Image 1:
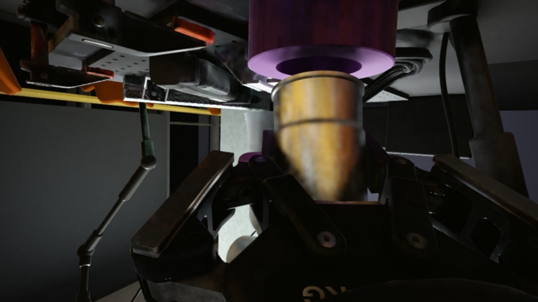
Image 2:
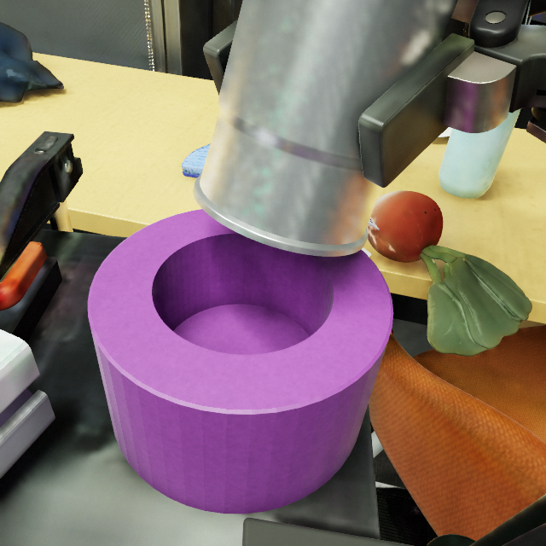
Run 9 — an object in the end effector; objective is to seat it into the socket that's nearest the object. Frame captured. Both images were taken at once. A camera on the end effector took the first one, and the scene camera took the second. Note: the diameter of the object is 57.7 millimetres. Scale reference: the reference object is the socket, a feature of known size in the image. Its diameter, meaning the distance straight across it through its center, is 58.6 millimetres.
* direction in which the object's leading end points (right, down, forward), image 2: [-0.28, 0.84, 0.46]
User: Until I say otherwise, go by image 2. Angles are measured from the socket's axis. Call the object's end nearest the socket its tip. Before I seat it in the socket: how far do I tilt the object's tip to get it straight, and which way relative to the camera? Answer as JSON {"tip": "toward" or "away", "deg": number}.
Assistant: {"tip": "away", "deg": 12}
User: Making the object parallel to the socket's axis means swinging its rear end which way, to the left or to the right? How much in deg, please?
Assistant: 12° left
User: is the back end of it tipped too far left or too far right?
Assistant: right
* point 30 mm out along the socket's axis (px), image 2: x=247, y=207
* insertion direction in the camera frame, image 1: [0.03, -1.00, -0.07]
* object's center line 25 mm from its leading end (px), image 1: x=317, y=131
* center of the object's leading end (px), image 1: x=316, y=94
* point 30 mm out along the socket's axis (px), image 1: x=315, y=111
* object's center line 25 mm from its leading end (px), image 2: x=305, y=136
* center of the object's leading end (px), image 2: x=281, y=210
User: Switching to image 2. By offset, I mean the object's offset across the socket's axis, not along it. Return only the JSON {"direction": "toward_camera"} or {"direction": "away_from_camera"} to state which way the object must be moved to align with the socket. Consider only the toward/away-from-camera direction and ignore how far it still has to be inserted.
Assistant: {"direction": "toward_camera"}
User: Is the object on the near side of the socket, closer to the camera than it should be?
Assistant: No
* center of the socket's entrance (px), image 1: x=317, y=68
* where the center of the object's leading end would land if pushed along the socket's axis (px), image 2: x=276, y=259
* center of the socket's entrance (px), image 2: x=244, y=285
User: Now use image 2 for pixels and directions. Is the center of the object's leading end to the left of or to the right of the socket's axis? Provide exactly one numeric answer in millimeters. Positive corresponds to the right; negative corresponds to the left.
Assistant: +10
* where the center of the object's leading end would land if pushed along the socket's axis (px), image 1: x=317, y=61
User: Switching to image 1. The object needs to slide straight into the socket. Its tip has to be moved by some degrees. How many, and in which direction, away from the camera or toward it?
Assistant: 16 degrees, toward the camera.
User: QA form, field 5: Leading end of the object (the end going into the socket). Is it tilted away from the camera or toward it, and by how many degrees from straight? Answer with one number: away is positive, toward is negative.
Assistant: 16°
